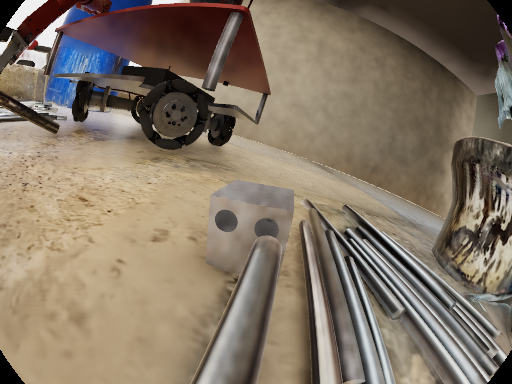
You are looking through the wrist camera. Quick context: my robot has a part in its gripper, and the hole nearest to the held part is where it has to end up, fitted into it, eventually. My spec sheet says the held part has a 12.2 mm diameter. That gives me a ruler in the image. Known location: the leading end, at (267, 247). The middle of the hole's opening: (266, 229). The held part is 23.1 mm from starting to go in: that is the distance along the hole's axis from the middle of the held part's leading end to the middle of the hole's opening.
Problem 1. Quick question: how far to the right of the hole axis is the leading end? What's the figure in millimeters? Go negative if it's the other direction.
2.9

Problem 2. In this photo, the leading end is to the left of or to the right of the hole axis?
right

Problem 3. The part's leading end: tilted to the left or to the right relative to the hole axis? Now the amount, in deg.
0°

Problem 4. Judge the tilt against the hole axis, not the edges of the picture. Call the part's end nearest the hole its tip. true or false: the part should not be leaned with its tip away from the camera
false

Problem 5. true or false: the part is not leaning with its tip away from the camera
true

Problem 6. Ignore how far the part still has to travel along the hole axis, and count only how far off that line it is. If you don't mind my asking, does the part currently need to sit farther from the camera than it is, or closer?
farther

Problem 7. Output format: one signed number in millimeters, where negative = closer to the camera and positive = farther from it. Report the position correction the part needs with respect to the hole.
2.3

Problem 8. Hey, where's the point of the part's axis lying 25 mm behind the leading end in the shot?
(256, 284)

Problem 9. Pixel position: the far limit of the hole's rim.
(263, 240)

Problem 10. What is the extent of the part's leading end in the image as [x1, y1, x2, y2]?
[253, 234, 282, 259]

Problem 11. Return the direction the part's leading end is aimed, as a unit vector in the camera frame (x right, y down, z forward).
[0.19, -0.24, 0.95]

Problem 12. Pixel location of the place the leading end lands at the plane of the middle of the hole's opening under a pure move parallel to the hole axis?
(272, 227)

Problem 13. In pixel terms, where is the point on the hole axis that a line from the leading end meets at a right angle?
(259, 250)
